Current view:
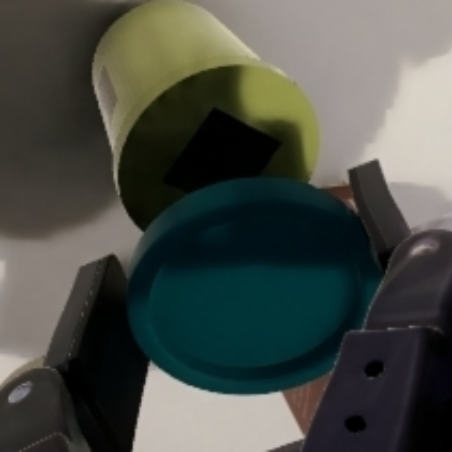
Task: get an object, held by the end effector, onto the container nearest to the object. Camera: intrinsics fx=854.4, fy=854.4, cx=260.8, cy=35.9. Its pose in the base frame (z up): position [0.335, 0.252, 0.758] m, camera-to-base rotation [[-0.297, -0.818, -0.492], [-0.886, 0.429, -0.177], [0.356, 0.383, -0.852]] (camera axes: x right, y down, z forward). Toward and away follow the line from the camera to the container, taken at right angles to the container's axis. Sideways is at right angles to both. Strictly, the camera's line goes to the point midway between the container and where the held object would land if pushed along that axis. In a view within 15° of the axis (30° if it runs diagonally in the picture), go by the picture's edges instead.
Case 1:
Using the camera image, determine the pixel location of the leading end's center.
(253, 279)
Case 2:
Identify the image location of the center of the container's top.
(222, 161)
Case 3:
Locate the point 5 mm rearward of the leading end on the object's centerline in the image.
(255, 297)
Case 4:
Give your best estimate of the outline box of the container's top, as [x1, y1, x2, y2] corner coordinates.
[117, 65, 320, 251]
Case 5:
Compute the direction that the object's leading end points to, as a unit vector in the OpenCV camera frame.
[-0.10, -0.45, 0.89]
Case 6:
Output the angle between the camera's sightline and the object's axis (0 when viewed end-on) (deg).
43°
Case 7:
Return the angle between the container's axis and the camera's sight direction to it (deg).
37°
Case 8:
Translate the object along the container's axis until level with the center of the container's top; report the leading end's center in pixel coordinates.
(222, 223)
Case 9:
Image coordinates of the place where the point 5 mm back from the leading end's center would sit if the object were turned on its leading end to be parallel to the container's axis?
(262, 295)
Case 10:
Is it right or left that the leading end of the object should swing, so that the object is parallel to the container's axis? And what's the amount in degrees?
left, 15°
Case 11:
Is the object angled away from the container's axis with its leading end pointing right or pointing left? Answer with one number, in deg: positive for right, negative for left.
15
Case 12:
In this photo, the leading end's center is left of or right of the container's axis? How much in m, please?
left, 0.0069 m
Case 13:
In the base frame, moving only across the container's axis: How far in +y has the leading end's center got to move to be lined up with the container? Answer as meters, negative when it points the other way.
-0.0055
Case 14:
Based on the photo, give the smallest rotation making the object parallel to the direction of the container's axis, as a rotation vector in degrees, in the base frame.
[15, -3, 0]
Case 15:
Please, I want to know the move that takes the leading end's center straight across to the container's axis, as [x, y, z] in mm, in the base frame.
[15.1, -5.5, 0.0]
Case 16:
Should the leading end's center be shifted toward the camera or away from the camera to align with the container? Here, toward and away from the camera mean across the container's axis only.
toward
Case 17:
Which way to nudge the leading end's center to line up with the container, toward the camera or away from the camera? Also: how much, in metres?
toward, 0.0145 m
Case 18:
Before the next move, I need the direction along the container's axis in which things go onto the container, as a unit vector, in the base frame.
[0.00, 0.00, -1.00]
